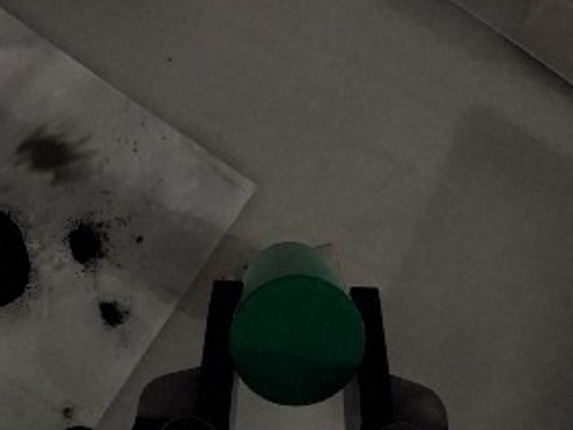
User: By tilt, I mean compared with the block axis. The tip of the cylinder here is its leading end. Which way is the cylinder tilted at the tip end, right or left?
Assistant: Right
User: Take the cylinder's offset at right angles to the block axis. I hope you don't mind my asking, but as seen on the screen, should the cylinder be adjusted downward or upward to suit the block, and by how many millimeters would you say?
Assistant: Downward, 3.4 mm
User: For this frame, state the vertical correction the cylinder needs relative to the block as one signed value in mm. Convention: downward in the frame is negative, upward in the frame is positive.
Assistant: -3.4 mm
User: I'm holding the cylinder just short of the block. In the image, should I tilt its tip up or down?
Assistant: Down
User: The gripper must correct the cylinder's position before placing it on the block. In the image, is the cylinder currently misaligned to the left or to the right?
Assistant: To the left
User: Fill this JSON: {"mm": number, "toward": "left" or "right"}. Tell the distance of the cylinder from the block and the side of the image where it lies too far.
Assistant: {"mm": 5.3, "toward": "left"}
